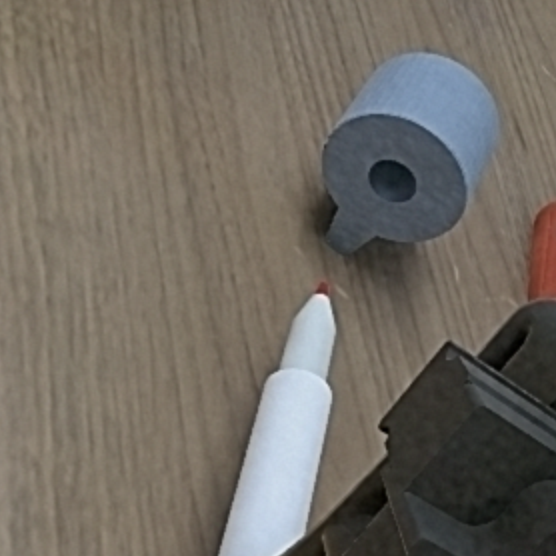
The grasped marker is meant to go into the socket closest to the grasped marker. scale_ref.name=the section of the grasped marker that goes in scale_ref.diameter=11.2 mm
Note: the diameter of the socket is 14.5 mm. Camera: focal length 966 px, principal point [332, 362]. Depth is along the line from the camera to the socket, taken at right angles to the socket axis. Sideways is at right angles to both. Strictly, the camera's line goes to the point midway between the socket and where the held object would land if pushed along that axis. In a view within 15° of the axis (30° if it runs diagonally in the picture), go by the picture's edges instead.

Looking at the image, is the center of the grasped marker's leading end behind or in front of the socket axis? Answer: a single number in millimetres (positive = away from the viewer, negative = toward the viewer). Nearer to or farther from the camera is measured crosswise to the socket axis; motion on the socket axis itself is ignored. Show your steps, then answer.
Leading end at [324, 283], socket at [392, 181]
Gap along the axis ≈ 43.7 mm
Pushed straight in, it lands at [382, 186]
Its miss has a component of 9.7 px away from the viewer
Scale that way ≈ 2.7 px/mm
Offset = 9.7 / 2.7 = 3.6 mm
So: +3.6
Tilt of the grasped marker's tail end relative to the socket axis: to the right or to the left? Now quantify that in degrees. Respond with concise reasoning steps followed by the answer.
Leading end at [324, 283]
50 mm back along its center line: [289, 429]
If it were straight, that would be at [240, 422]
The difference has a component of 45.2 px to the right
At about 4.44 px/mm, that's 45.2 / 4.44 = 10.2 mm
Its tail end leans asin(10.2 / 50) = 12° that way, so its leading end points to the left
So: right, 12 deg
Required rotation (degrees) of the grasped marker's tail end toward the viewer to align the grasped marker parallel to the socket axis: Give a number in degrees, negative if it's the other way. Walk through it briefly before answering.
If it were straight, the grasped marker would be seen about 48° from end-on
It's seen about 42° from end-on
Its tail end leans 48 - 42 = 6° toward the viewer, so its leading end points away from the viewer
So: -6
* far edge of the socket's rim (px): [382, 198]
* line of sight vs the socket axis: 40 deg
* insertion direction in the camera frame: [0.37, -0.69, 0.62]
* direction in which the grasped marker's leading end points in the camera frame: [0.15, -0.71, 0.68]
